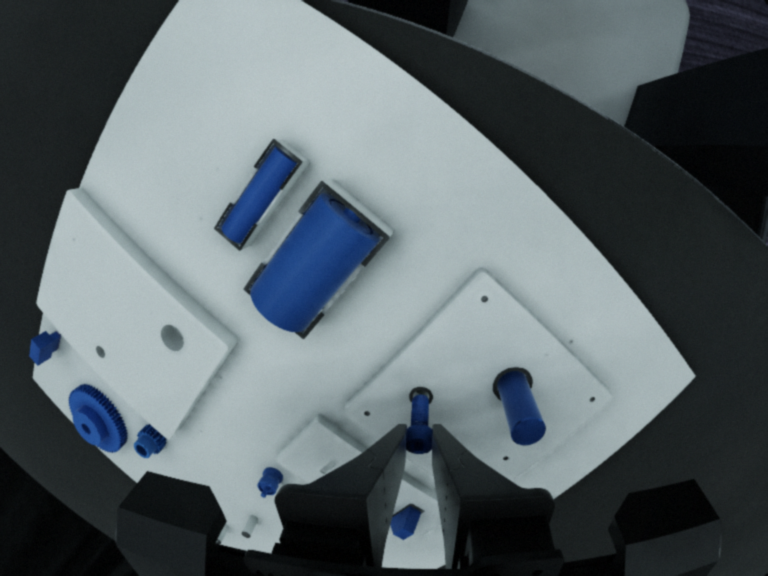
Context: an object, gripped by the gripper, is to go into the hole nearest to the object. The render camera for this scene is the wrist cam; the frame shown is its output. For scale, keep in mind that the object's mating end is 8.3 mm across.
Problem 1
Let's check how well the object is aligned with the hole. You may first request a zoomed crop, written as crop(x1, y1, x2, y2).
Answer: crop(370, 360, 470, 460)
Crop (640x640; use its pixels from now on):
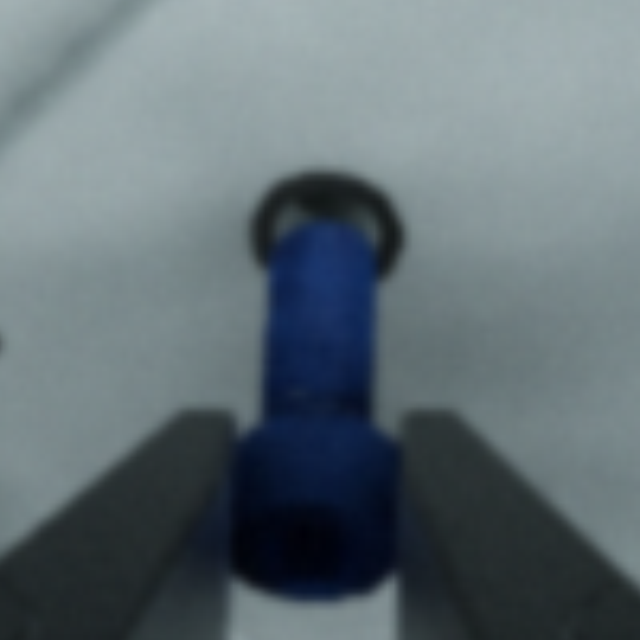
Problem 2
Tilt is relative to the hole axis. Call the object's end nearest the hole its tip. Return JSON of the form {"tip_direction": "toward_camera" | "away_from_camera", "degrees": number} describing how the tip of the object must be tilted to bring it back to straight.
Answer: {"tip_direction": "away_from_camera", "degrees": 14.6}
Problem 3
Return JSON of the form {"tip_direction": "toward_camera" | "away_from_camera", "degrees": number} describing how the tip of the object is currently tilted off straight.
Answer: {"tip_direction": "toward_camera", "degrees": 14.6}
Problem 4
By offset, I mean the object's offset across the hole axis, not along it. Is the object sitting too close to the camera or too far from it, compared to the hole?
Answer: Too close
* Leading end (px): [322, 256]
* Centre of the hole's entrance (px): [326, 236]
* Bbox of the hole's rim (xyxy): [274, 191, 379, 279]
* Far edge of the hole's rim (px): [324, 279]
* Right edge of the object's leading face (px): [376, 257]
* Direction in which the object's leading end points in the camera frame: [0.08, -0.53, 0.84]
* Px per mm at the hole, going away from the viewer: 9.9
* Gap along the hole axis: 12.7 mm
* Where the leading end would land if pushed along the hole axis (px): [327, 169]
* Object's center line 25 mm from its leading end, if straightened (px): [311, 454]
